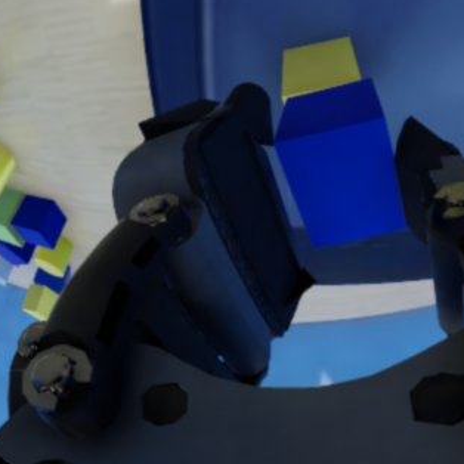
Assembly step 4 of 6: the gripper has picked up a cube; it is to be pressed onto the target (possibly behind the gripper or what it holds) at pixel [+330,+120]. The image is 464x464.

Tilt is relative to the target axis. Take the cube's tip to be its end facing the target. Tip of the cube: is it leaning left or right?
Right.

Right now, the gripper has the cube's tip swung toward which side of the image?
Right

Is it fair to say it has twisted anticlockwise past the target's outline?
Yes

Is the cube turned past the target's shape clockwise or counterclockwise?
counterclockwise

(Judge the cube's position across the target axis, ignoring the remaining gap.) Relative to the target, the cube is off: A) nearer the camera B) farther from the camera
A

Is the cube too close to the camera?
Yes.

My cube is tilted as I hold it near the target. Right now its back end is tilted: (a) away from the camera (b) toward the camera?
b

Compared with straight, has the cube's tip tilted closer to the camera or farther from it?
Farther from the camera.

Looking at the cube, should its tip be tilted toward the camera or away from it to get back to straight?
toward

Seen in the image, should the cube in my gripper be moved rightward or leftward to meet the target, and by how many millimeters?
Leftward, 3.4 mm

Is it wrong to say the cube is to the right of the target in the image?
No
